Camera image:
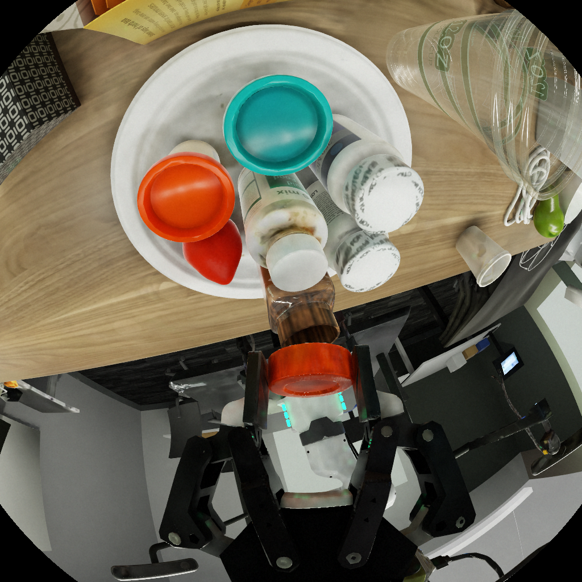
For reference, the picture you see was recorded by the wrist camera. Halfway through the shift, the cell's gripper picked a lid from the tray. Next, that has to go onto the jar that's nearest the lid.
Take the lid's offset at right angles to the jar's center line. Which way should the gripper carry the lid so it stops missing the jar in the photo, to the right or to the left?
It should carry it to the right.
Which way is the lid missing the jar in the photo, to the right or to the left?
It's missing it to the left.
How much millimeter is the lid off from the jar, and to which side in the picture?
4.3 mm to the left
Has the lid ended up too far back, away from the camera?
No
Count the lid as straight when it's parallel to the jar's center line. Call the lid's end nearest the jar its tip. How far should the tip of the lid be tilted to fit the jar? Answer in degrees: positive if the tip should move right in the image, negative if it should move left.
-13°
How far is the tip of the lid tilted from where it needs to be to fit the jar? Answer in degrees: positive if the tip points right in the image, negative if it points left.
+13°
